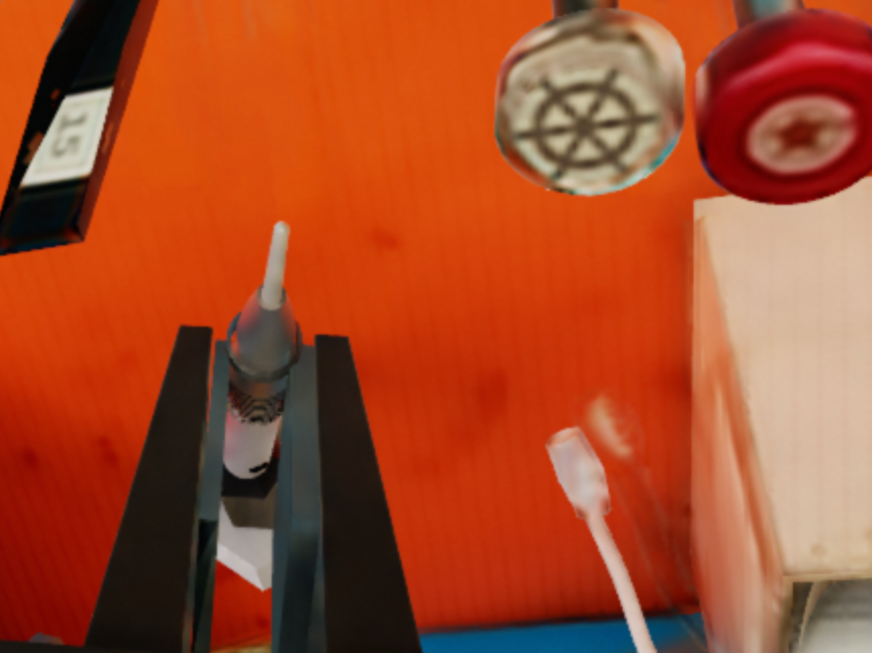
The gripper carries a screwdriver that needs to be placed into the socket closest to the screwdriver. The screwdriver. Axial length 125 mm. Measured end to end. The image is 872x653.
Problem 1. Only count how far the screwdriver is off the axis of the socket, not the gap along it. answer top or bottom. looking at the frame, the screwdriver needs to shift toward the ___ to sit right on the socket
bottom
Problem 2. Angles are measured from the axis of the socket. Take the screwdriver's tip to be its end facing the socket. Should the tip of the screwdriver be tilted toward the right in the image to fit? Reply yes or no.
yes
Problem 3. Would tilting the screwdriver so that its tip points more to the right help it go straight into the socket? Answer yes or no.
yes
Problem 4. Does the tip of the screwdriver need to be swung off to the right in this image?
Yes.
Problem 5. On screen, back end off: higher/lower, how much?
Lower, 4°
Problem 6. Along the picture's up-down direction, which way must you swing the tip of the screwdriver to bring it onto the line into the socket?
Downward
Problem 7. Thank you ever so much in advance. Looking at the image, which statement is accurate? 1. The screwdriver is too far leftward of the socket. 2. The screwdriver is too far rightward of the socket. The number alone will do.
1
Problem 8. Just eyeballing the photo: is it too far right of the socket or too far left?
It's too far left.
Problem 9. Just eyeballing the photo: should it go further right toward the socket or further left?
It should go further right.
